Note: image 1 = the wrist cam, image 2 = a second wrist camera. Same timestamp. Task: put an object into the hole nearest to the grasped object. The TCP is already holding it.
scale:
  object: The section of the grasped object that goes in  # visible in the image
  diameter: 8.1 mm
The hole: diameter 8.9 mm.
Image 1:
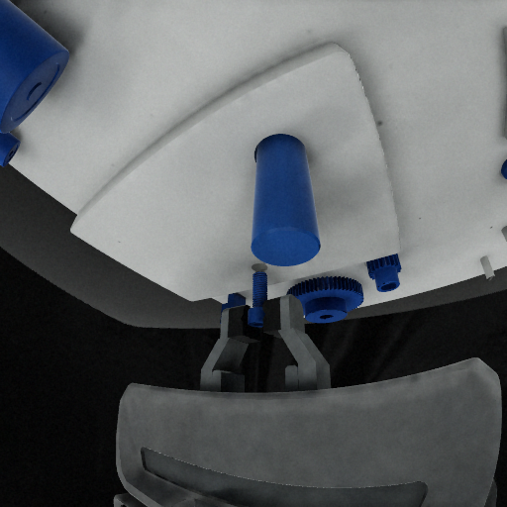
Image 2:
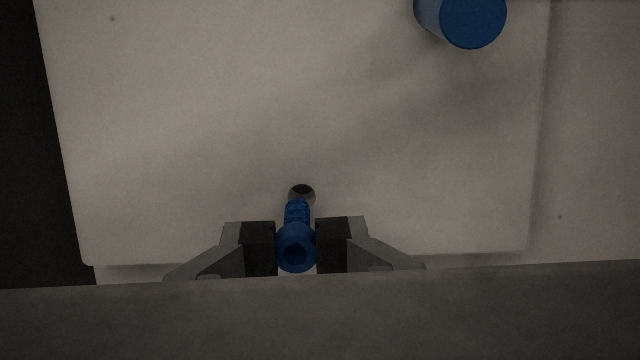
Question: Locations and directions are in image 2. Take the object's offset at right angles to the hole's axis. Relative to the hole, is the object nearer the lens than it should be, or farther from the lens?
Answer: Farther
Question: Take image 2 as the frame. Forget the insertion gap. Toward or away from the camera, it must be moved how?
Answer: Toward the camera
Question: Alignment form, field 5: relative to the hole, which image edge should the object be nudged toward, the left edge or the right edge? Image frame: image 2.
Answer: Right edge
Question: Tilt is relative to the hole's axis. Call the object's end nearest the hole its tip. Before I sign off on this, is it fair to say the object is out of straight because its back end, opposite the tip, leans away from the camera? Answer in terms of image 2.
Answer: Yes
